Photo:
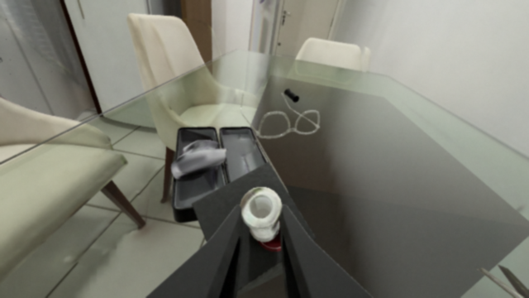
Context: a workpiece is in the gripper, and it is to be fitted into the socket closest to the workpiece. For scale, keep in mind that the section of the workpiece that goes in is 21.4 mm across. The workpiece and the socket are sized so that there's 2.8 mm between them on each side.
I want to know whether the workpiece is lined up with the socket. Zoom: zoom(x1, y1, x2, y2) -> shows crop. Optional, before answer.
zoom(220, 198, 320, 298)
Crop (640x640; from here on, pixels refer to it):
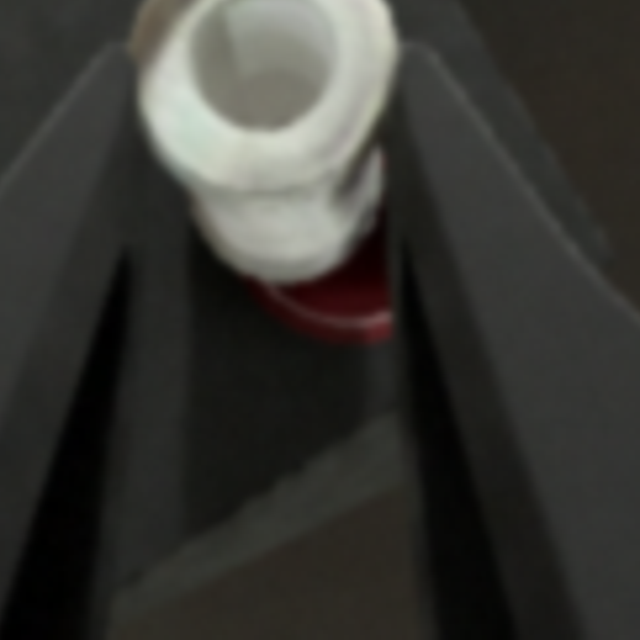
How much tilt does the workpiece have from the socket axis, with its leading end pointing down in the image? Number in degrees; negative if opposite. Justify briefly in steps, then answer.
Leading end at [285, 177]
30 mm back along its center line: [269, 116]
If it were straight, that would be at [277, 152]
The difference has a component of 35.9 px up in the image
At about 11.59 px/mm, that's 35.9 / 11.59 = 3.1 mm
Its back end leans asin(3.1 / 30) = 6° that way, so its leading end points down in the image
Answer: +6
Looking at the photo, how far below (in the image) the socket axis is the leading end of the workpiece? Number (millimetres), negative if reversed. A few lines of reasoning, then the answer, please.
Leading end at [285, 177], socket at [350, 191]
Gap along the axis ≈ 3.2 mm
Pushed straight in, it lands at [285, 179]
Its miss has a component of 12.2 px up in the image
Scale that way ≈ 9.41 px/mm
Offset = 12.2 / 9.41 = 1.3 mm
Answer: -1.3
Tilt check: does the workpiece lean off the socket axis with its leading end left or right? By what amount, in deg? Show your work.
Leading end at [285, 177]
30 mm back along its center line: [269, 116]
If it were straight, that would be at [277, 152]
The difference has a component of 8.1 px left
At about 10.98 px/mm, that's 8.1 / 10.98 = 0.7 mm
Its back end leans asin(0.7 / 30) = 1° that way, so its leading end points right
Answer: right, 1 deg
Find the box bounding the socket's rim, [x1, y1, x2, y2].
[230, 68, 470, 324]
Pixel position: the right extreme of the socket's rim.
[470, 191]
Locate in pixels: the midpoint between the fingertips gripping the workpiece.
[267, 98]
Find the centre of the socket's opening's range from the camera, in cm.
15.5 cm
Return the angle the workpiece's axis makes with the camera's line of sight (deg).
10 deg
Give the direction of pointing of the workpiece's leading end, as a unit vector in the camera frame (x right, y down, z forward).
[0.05, 0.52, 0.86]
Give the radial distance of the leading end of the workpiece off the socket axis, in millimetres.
7.5 mm
